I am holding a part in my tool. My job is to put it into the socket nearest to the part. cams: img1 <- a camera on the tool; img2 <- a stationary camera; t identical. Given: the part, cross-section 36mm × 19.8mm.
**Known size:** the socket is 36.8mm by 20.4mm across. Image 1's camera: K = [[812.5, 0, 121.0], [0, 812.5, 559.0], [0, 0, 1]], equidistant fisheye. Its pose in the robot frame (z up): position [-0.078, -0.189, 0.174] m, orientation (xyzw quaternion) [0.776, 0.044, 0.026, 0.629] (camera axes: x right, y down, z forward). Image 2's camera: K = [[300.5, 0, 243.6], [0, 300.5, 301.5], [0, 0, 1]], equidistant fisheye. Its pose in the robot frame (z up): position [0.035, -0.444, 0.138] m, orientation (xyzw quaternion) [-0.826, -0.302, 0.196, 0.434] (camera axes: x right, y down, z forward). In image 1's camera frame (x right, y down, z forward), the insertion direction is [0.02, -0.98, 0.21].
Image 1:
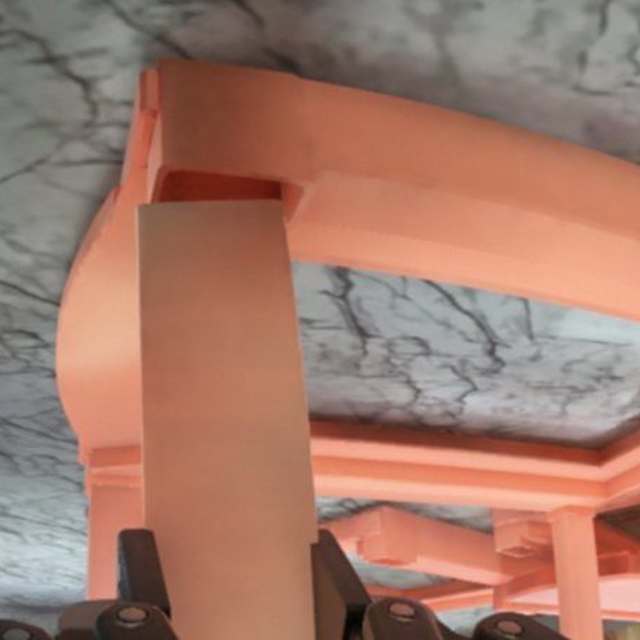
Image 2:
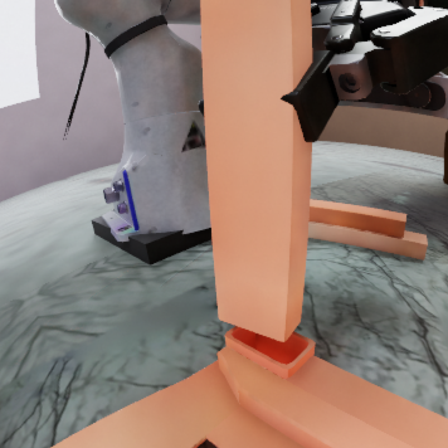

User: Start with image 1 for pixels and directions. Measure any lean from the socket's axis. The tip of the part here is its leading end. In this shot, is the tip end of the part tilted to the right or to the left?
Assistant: It's tilted to the left.
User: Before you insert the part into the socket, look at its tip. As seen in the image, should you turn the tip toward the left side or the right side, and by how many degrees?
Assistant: The right side, 2 degrees
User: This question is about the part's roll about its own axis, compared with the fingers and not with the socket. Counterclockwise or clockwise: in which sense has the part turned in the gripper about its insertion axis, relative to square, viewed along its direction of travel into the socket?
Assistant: Counterclockwise
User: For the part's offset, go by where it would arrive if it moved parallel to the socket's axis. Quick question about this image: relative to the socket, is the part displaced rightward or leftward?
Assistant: It's displaced leftward.
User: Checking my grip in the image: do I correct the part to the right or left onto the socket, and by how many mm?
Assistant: Right, 5.6 mm
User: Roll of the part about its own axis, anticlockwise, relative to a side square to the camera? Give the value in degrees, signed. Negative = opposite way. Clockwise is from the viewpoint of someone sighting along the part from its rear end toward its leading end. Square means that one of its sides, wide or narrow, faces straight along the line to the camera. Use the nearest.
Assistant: -3
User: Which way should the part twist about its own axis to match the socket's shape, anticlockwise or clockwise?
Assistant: clockwise
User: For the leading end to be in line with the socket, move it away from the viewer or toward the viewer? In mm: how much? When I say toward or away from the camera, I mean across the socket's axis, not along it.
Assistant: away, 1.5 mm
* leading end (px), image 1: (209, 224)
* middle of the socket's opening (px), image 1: (230, 199)
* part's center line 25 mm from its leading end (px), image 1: (215, 307)
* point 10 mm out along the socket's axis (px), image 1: (231, 229)
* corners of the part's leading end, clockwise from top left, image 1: (135, 204), (283, 199), (277, 245), (140, 249)
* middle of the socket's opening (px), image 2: (269, 338)
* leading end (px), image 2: (259, 319)
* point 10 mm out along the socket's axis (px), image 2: (268, 322)
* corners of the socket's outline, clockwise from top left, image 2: (227, 334), (254, 315), (312, 342), (287, 367)
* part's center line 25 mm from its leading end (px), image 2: (259, 272)
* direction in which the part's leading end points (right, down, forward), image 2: [0.02, 0.84, 0.54]
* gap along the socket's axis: 9.3 mm
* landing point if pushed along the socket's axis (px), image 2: (260, 334)
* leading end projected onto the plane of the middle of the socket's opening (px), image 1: (208, 196)
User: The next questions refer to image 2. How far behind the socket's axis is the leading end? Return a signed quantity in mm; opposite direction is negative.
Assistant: 3.9
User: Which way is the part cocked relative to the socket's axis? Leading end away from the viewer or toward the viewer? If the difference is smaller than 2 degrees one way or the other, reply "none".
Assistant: none
